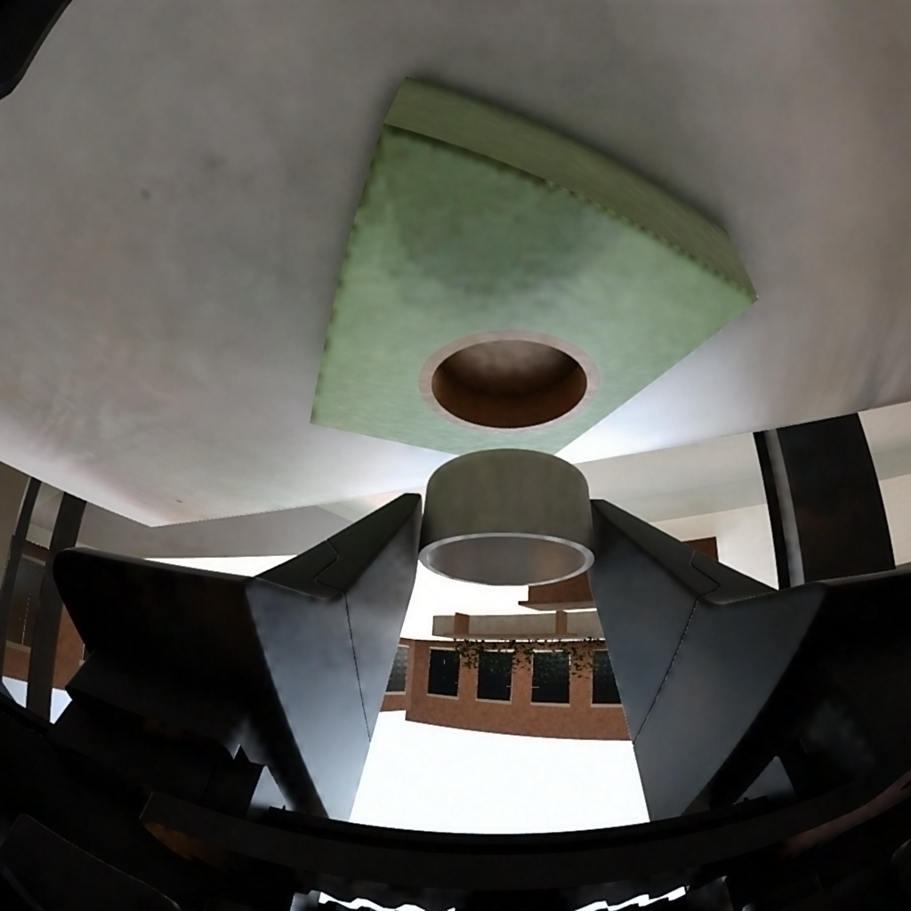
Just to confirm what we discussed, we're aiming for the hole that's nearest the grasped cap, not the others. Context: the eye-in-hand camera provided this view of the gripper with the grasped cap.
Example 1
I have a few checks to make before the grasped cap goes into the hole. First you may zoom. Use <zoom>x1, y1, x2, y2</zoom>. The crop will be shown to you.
<zoom>390, 290, 790, 690</zoom>
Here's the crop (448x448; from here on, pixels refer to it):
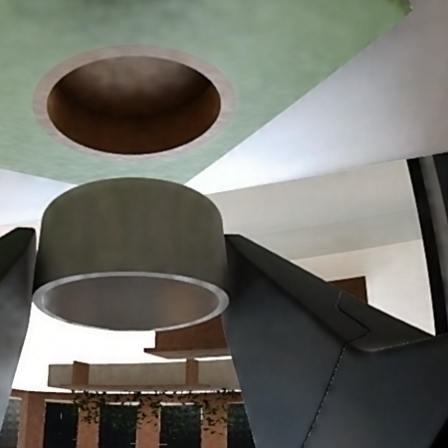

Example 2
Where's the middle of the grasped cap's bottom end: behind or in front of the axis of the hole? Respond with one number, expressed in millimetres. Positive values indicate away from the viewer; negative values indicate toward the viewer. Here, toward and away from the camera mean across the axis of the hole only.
0.1

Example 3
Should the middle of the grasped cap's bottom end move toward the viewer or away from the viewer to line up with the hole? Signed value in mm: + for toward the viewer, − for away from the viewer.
0.1

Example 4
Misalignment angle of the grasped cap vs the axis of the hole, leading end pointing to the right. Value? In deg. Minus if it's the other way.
0

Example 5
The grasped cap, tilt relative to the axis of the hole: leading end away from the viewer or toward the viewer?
away
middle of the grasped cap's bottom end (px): [132, 219]
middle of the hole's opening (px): [134, 112]
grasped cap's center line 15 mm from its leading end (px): [131, 286]
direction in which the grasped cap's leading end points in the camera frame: [0.07, -0.86, 0.50]
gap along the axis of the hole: 26.6 mm
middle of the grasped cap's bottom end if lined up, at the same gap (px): [133, 219]
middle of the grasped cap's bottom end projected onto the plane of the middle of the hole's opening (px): [133, 112]
